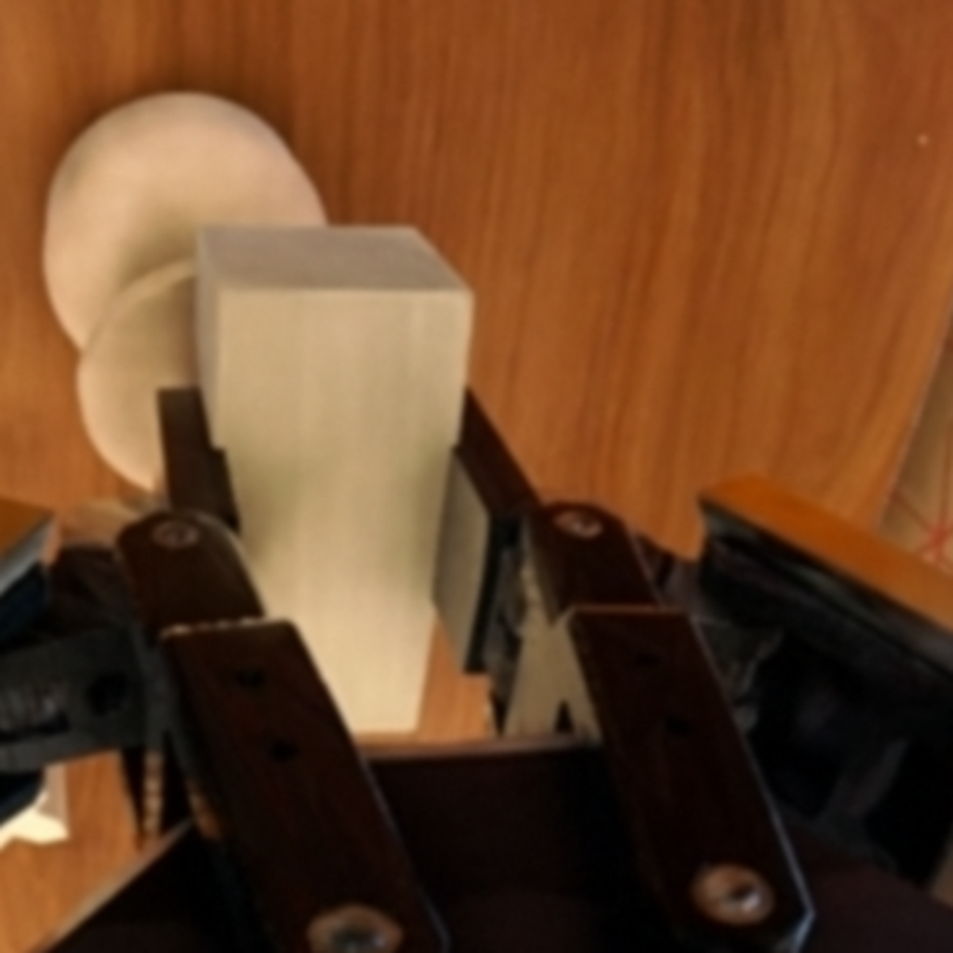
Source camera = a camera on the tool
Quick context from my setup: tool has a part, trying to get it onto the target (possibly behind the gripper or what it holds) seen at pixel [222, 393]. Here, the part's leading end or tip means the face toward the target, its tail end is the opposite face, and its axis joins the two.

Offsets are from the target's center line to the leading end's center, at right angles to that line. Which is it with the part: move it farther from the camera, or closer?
Move it closer to the camera, 4.8 mm.

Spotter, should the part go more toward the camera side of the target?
Yes

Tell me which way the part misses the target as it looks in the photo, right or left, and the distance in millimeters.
Right, 8.2 millimeters

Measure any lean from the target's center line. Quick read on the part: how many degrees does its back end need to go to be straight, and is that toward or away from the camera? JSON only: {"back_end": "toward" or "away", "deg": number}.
{"back_end": "away", "deg": 13}

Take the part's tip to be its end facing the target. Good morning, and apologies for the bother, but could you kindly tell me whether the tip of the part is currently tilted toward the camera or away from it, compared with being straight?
Away

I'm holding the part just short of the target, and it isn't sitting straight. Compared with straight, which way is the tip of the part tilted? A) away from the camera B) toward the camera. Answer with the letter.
A
